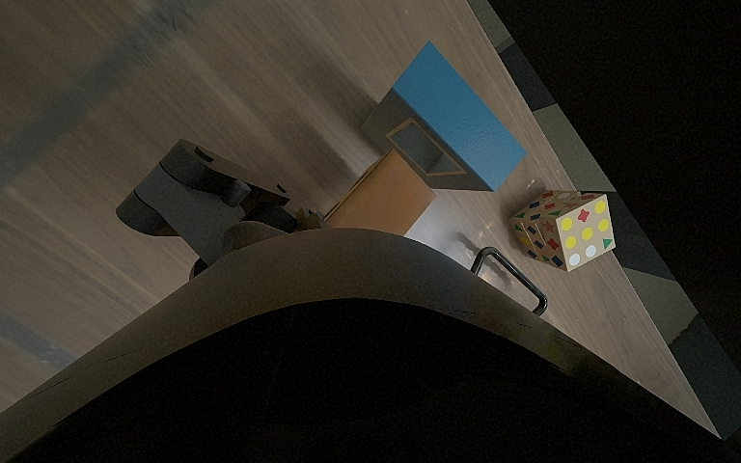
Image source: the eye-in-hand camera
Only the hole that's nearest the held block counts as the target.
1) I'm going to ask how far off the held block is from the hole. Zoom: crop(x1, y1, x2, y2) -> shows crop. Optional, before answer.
crop(360, 90, 510, 240)
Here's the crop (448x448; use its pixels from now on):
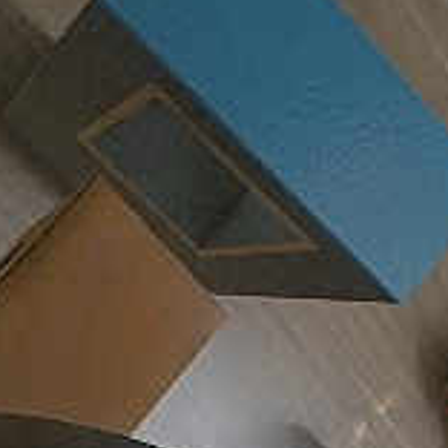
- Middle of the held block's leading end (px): (118, 267)
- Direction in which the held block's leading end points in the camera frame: [0.64, -0.74, 0.20]
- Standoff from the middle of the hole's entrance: 24.1 mm
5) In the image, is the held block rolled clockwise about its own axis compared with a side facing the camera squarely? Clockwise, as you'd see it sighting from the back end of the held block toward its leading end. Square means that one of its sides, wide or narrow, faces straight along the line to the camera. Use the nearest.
Yes
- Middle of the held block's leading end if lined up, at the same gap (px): (116, 267)
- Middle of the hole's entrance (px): (182, 185)
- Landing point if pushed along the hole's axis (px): (183, 186)
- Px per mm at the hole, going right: 4.3
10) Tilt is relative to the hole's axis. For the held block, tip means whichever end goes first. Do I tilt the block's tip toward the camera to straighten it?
Yes.
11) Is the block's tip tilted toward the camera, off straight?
No.
